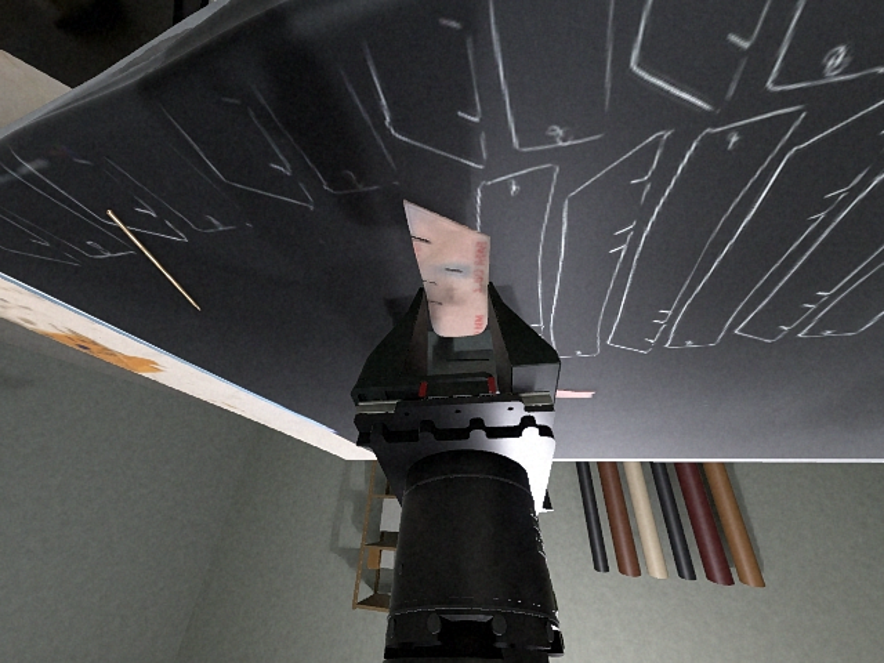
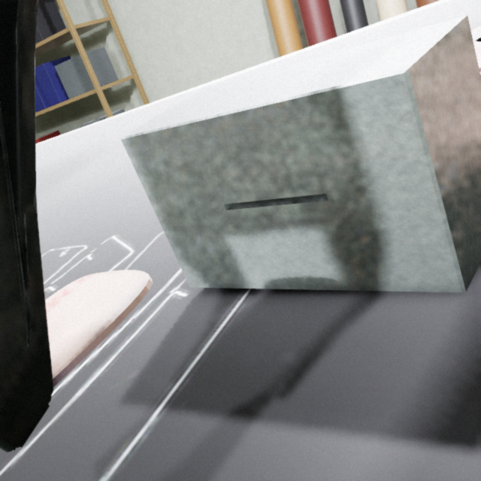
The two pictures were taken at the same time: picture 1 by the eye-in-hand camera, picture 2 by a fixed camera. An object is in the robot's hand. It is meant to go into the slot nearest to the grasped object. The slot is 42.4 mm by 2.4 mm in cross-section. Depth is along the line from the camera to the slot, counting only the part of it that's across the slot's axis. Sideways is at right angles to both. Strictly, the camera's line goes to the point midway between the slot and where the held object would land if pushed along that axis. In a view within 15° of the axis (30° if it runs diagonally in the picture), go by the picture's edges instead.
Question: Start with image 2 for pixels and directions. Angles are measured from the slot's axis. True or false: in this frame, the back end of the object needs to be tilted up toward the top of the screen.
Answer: True
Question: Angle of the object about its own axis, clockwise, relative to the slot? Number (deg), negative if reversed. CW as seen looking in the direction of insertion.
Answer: -4
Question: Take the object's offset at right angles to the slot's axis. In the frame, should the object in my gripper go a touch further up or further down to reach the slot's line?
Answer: down
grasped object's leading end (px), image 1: (462, 335)
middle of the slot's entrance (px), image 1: (467, 360)
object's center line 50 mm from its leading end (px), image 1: (452, 286)
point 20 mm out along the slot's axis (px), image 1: (464, 349)
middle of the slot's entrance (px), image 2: (272, 202)
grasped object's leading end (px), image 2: (116, 272)
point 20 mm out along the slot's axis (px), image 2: (240, 232)
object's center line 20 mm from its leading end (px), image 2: (61, 325)
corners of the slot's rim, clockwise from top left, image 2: (223, 204), (326, 193), (328, 200), (226, 210)
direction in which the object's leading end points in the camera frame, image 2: [0.50, -0.58, 0.64]
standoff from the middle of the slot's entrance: 64.1 mm
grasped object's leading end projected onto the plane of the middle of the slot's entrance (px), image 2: (249, 165)
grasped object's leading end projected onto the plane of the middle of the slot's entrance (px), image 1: (470, 373)
